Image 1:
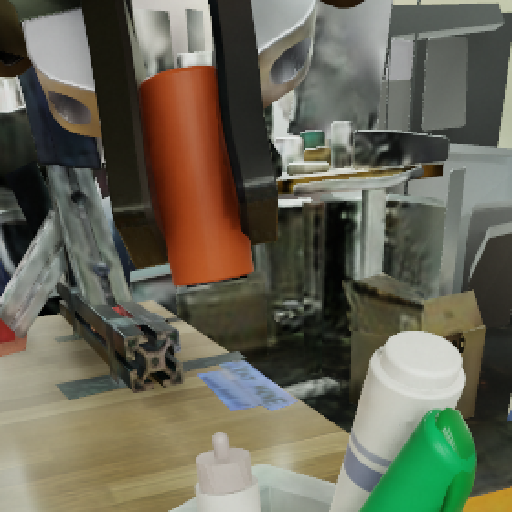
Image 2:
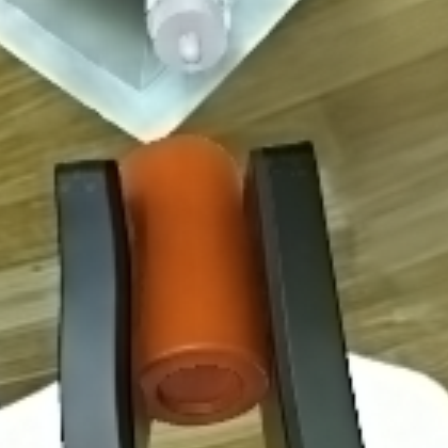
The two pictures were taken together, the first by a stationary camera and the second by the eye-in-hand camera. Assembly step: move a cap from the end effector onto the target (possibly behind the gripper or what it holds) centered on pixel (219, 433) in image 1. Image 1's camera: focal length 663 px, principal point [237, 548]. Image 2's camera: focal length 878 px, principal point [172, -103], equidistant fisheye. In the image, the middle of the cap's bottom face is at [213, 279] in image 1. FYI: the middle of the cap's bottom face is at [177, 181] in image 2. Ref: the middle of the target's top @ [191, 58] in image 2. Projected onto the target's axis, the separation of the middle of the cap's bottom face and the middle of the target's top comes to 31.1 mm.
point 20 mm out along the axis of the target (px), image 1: [212, 340]
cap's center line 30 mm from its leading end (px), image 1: [184, 96]
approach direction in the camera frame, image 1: [0.06, 0.84, 0.54]
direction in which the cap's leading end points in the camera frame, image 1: [0.16, 0.89, 0.43]
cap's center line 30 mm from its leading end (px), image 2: [198, 369]
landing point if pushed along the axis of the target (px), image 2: [184, 70]
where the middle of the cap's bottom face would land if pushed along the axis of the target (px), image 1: [224, 429]

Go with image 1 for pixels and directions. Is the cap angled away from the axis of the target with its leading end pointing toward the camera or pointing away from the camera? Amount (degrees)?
toward, 7.2°

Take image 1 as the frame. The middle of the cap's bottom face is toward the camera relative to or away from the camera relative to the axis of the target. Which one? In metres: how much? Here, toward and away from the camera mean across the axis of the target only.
away, 0.002 m

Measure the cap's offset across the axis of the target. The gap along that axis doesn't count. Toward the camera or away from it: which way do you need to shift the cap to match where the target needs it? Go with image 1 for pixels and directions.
Toward

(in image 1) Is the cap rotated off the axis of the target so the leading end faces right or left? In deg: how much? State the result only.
right, 5.3°

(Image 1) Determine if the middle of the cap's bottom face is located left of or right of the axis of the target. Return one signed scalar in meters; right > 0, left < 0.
0.001

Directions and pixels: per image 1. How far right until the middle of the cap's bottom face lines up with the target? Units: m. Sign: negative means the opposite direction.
-0.001

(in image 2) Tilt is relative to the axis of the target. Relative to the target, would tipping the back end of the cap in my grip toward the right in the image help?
No

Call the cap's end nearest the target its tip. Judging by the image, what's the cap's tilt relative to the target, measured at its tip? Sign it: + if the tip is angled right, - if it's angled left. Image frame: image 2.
-6.2°
